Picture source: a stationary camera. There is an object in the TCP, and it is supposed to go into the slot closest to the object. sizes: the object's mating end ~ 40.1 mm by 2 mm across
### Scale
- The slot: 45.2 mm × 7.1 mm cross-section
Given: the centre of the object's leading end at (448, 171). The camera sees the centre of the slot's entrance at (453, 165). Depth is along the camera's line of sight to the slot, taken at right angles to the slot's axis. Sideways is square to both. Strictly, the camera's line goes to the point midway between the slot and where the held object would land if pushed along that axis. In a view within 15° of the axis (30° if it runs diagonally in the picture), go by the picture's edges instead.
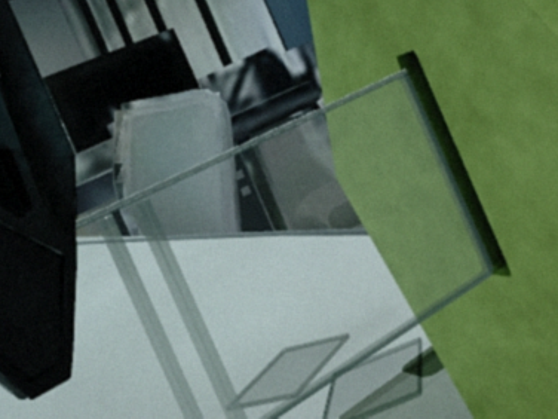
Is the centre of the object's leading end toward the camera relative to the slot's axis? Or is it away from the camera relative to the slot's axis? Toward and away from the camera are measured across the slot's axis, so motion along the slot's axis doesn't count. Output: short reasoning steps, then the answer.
Leading end at (448, 171), slot at (453, 165)
Gap along the axis ≈ 3.0 mm
Pushed straight in, it lands at (460, 164)
Its miss has a component of 6.9 px toward the camera
Scale that way ≈ 2.81 px/mm
Offset = 6.9 / 2.81 = 2.5 mm
Final answer: Toward
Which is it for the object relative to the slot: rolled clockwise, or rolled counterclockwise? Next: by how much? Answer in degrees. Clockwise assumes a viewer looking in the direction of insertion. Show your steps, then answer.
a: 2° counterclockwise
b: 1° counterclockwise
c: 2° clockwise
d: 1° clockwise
Across its leading end, its midline runs from (403, 69) to (493, 272)
Matched to the slot, that would run from (405, 69) to (490, 272)
So it's rolled about 2° counterclockwise
Final answer: a
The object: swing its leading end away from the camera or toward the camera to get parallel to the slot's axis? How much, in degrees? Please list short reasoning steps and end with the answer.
Leading end at (448, 171)
50 mm back along its center line: (201, 310)
If it were straight, that would be at (201, 314)
The difference has a component of 1.1 px toward the camera
At about 1.5 px/mm, that's 1.1 / 1.5 = 0.7 mm
Its rear end leans asin(0.7 / 50) = 1° that way, so its leading end points away from the camera
Final answer: 1° toward
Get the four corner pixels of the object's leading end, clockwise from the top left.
(401, 70), (406, 68), (496, 272), (490, 272)
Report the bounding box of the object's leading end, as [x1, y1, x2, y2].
[401, 68, 496, 272]
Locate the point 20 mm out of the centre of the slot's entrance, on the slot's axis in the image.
(367, 214)
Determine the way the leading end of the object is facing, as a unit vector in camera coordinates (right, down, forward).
[0.78, -0.35, 0.52]
